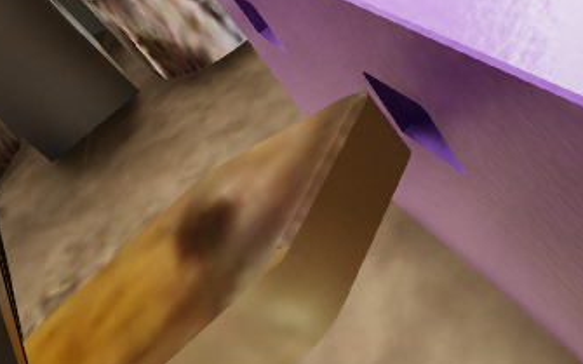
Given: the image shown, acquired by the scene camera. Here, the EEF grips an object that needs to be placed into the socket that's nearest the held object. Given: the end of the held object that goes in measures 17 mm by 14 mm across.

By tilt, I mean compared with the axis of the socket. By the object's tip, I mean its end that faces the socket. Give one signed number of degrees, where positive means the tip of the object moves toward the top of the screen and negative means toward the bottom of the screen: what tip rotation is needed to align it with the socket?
-2
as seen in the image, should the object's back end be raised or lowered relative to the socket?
it should be raised.
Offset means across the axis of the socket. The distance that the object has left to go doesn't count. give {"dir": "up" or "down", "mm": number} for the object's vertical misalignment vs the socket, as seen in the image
{"dir": "up", "mm": 2.8}
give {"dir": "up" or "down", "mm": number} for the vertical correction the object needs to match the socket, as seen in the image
{"dir": "down", "mm": 2.8}
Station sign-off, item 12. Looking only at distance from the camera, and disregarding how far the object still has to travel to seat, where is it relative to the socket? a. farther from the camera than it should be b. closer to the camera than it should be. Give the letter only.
b
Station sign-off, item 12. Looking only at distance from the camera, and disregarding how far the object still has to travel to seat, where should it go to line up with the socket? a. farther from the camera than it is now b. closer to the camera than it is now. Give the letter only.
a
